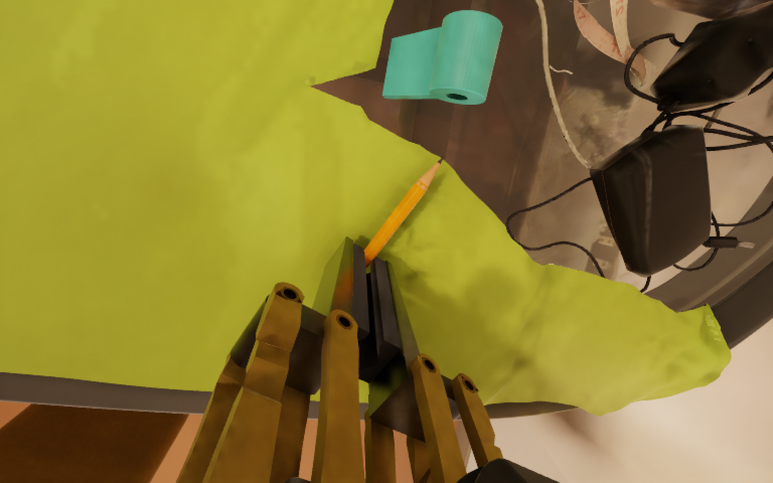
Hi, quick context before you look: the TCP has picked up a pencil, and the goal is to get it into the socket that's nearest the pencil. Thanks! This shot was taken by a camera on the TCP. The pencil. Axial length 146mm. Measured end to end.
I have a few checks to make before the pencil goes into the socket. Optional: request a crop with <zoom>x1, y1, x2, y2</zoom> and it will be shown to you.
<zoom>370, 70, 550, 250</zoom>
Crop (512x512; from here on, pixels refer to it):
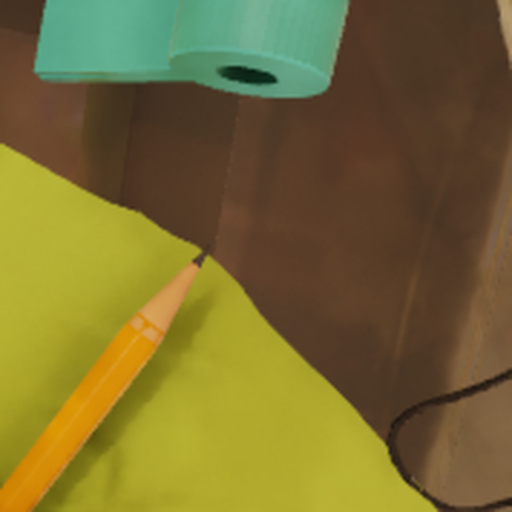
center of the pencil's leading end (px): [210, 246]
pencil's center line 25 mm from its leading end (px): [119, 365]
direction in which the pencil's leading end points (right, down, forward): [0.59, -0.76, -0.28]
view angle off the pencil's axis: 88°
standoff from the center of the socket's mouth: 27.1 mm
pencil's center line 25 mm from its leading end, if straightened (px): [178, 392]
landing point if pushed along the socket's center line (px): [247, 75]
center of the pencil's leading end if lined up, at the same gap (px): [209, 246]

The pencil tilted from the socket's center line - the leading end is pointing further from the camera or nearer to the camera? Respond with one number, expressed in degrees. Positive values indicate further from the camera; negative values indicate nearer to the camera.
-2

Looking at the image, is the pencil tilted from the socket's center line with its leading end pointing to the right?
yes

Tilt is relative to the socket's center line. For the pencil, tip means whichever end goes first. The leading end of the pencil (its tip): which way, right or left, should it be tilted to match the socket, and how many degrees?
Left, 26°
